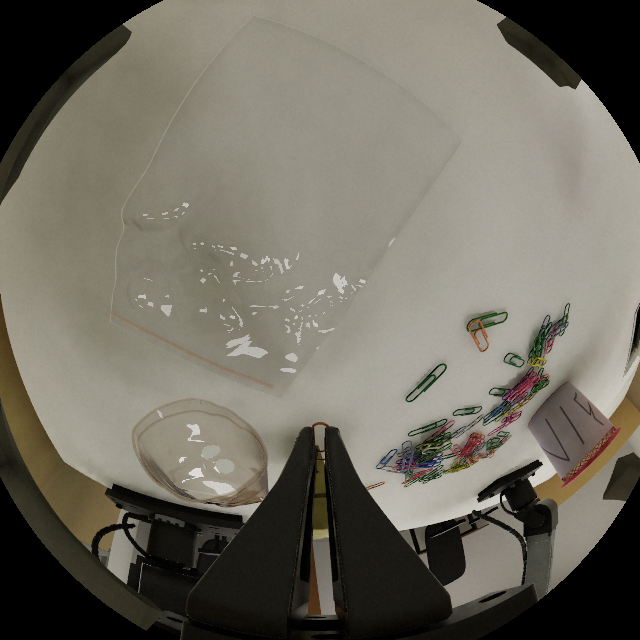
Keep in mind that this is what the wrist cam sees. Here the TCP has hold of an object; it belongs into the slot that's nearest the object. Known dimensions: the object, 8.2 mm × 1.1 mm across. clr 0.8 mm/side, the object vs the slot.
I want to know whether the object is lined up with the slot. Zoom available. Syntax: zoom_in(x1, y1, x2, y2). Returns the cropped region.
zoom_in(270, 400, 390, 520)
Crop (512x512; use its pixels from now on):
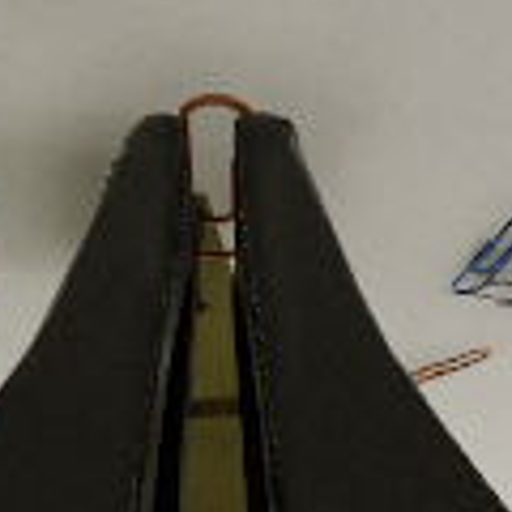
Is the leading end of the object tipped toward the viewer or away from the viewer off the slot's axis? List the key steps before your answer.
Leading end at (214, 257)
30 mm back along its center line: (210, 104)
If it were straight, that would be at (251, 101)
The difference has a component of 11.2 px toward the viewer
At about 8.64 px/mm, that's 11.2 / 8.64 = 1.3 mm
Its tail end leans asin(1.3 / 30) = 2° that way, so its leading end points away from the viewer
Answer: away
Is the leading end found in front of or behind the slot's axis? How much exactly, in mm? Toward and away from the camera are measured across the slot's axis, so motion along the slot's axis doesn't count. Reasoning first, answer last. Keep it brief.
Leading end at (214, 257), slot at (203, 408)
Gap along the axis ≈ 33.6 mm
Pushed straight in, it lands at (187, 368)
Its miss has a component of 34.5 px away from the viewer
Scale that way ≈ 6.47 px/mm
Offset = 34.5 / 6.47 = 5.3 mm
Answer: 5.3 mm behind
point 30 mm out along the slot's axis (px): (231, 318)
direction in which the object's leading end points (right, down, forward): [0.01, 0.87, 0.49]
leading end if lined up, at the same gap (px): (235, 305)
